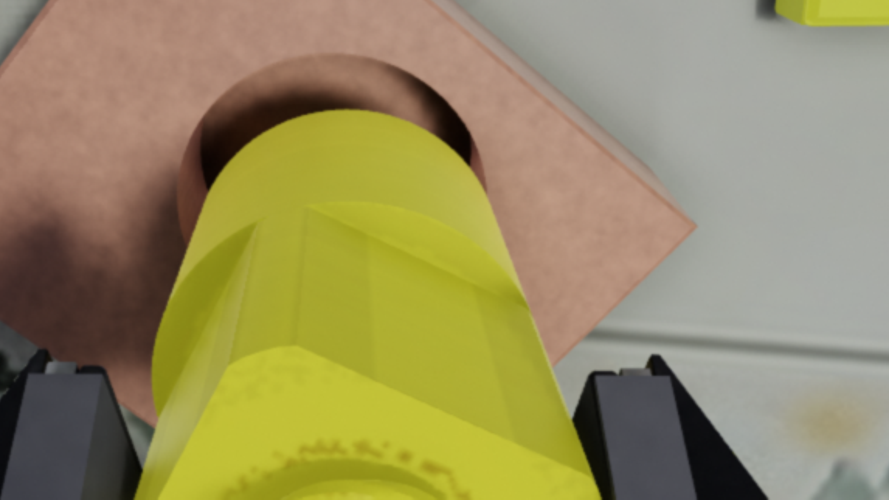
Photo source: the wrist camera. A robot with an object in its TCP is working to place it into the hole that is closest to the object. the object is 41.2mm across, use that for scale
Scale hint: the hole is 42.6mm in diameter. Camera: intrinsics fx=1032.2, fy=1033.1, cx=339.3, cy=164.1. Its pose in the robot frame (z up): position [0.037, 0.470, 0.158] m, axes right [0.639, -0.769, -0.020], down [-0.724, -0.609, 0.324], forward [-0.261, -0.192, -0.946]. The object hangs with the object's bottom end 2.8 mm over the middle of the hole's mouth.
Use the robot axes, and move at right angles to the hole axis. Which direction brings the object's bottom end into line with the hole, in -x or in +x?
+x
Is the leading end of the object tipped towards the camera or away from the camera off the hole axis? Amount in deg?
0.5° away
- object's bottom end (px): [346, 253]
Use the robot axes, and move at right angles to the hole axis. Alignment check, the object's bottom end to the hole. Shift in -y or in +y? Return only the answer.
+y
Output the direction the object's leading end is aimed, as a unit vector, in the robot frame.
[-0.02, 0.01, -1.00]
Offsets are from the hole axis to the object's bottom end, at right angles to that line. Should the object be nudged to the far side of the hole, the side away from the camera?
No
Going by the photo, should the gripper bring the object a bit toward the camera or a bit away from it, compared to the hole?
A bit toward the camera, 6.0 mm.
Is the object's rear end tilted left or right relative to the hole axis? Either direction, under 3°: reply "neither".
neither
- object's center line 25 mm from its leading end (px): [347, 341]
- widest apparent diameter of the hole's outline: 309 px
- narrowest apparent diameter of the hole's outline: 288 px
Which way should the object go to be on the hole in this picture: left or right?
left
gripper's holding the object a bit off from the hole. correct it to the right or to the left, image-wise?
to the left
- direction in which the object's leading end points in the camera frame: [0.00, -0.32, 0.95]
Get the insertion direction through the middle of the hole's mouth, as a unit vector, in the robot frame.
[0.00, 0.00, -1.00]
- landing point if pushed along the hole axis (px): [347, 245]
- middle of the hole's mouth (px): [331, 205]
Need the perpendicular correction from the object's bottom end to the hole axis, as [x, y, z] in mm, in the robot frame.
[3.3, 5.5, 0.0]
